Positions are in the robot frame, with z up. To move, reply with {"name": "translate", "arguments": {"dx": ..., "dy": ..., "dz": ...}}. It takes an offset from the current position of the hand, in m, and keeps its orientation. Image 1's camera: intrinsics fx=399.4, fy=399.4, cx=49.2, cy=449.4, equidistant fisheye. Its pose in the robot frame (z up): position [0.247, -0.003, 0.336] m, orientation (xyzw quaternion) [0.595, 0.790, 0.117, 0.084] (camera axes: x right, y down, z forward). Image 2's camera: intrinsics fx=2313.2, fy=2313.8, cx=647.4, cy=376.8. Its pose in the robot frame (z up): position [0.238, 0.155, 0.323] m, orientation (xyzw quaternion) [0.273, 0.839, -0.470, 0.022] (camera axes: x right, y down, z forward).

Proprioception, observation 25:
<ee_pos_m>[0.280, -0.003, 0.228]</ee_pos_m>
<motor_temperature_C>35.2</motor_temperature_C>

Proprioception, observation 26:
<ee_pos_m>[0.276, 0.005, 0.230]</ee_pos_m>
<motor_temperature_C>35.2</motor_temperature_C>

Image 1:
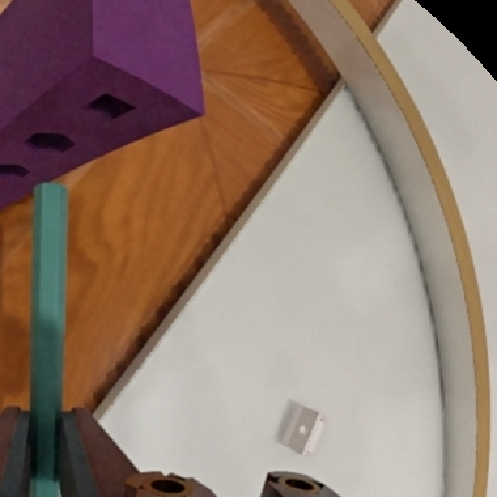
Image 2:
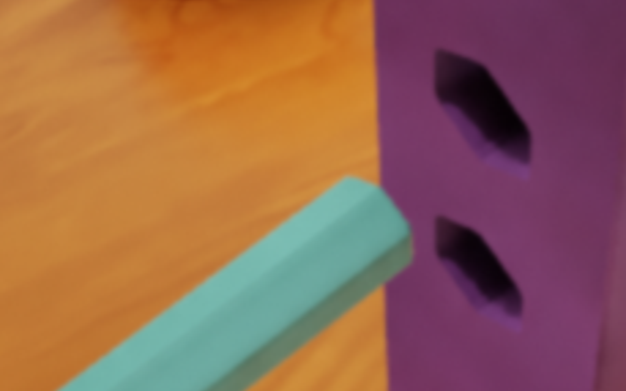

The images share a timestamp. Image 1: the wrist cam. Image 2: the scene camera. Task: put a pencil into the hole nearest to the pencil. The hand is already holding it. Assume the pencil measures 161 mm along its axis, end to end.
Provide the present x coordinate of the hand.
0.276
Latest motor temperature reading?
35.2 C
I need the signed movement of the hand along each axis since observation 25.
[-0.004, 0.008, 0.002]
